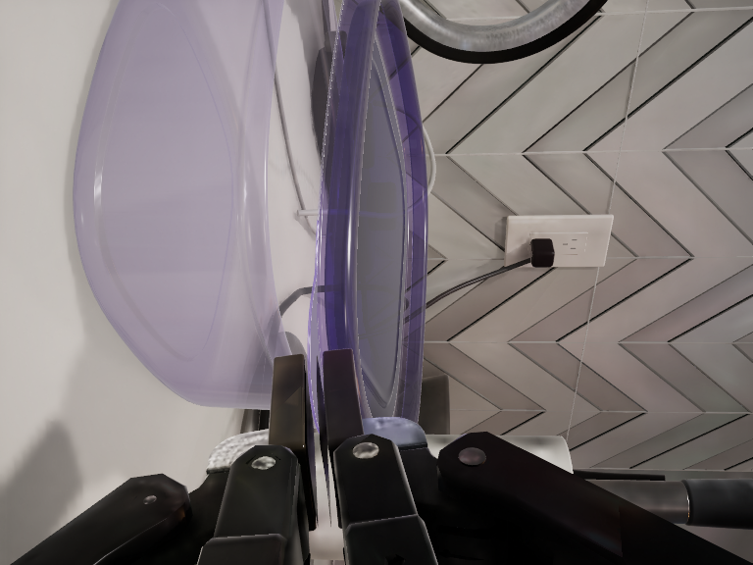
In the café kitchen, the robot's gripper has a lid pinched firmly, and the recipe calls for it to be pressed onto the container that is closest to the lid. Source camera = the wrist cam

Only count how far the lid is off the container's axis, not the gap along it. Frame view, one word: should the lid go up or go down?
up
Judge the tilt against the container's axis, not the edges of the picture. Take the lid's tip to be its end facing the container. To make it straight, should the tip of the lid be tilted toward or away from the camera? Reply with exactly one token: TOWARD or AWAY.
TOWARD
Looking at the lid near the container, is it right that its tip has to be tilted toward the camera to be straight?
Yes
